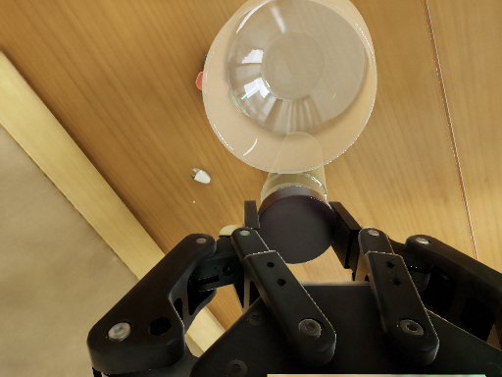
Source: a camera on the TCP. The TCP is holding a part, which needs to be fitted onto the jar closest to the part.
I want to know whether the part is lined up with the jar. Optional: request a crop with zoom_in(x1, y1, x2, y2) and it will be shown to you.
zoom_in(240, 150, 350, 260)
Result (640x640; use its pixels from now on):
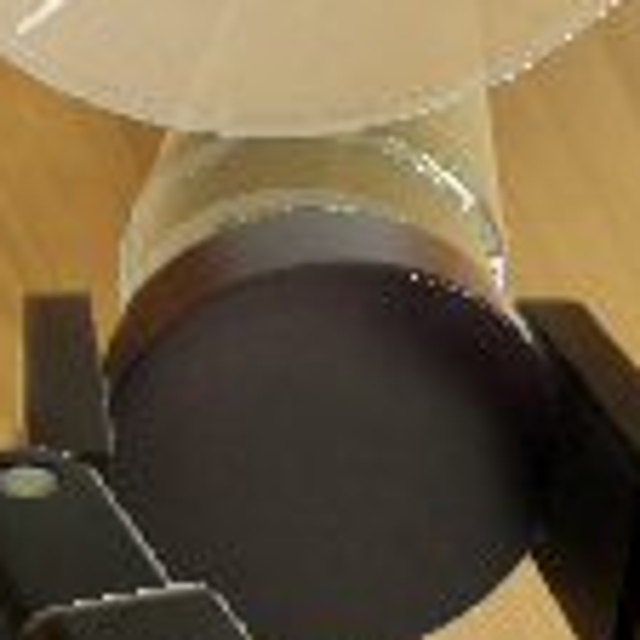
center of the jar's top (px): [306, 352]
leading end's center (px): [307, 409]
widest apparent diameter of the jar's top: 383 px
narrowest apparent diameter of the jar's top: 310 px
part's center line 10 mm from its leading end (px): [325, 465]
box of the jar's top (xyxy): [119, 188, 497, 499]
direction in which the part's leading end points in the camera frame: [-0.03, -0.42, 0.91]
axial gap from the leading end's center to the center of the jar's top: 6.6 mm
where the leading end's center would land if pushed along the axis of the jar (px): [310, 371]
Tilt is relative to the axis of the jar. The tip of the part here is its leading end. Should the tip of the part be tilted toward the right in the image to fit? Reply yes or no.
yes
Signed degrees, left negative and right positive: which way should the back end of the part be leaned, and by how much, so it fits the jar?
-11°
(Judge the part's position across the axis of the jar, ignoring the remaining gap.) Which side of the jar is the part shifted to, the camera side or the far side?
The far side, 2.3 mm.
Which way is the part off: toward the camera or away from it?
Away from the camera, 2.3 mm.
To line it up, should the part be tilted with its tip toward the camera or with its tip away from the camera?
Tilt it 5° with its tip toward the camera.
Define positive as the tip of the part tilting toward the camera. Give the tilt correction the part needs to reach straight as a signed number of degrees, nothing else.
5
